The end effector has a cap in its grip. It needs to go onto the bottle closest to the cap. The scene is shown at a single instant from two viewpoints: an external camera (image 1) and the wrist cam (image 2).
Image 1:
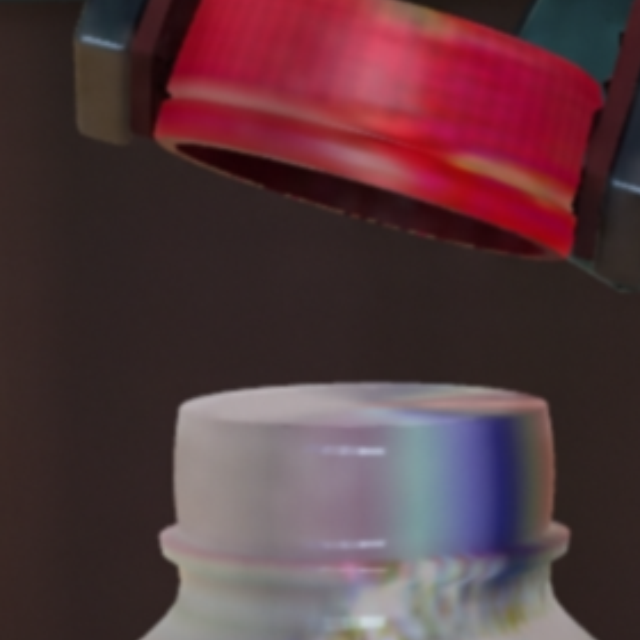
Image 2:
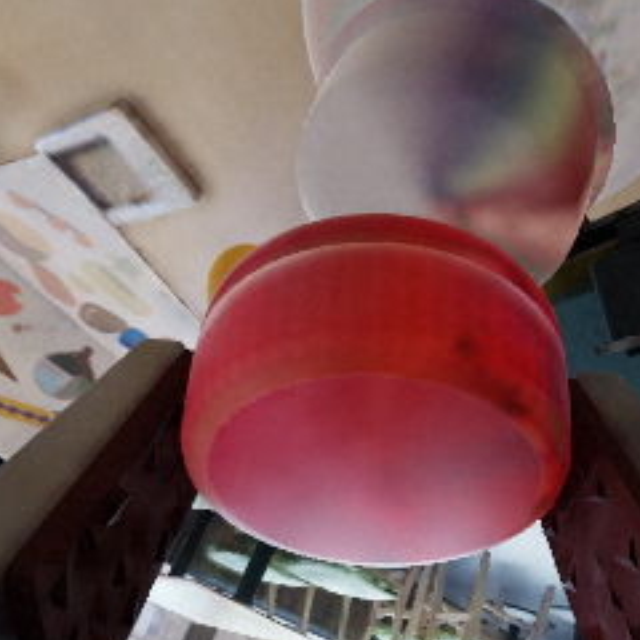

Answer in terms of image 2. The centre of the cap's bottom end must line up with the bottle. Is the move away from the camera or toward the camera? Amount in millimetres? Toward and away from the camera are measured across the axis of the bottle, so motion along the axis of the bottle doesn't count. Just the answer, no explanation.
5 mm toward
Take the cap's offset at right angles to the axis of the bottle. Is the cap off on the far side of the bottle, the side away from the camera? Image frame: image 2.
Yes
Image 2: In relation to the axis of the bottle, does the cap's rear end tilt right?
Yes
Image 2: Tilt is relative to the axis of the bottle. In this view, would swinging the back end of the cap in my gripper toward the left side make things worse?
No
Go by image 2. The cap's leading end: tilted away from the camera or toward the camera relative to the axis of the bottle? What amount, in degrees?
15 deg away
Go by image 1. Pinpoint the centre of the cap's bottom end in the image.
x=359, y=200
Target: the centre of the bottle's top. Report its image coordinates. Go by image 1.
x=363, y=405
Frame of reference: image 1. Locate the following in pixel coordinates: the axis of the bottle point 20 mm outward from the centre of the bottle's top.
x=360, y=199
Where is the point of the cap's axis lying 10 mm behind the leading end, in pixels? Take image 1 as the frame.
x=389, y=99
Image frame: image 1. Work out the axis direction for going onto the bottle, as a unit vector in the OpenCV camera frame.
[0.01, 0.99, 0.11]
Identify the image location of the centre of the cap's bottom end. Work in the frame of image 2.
x=379, y=366
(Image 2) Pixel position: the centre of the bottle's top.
x=428, y=213
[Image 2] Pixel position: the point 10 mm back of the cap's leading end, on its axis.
x=375, y=433
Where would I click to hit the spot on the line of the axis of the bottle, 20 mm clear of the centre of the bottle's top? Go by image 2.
x=377, y=338
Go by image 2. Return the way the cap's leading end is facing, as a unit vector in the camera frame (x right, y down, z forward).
[0.06, -0.80, 0.60]
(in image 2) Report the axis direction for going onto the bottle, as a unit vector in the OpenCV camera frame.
[0.33, -0.85, 0.41]
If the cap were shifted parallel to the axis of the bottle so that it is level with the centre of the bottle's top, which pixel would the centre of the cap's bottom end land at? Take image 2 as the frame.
x=428, y=243
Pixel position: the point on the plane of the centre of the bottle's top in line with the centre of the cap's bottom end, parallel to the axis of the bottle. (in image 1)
x=362, y=412
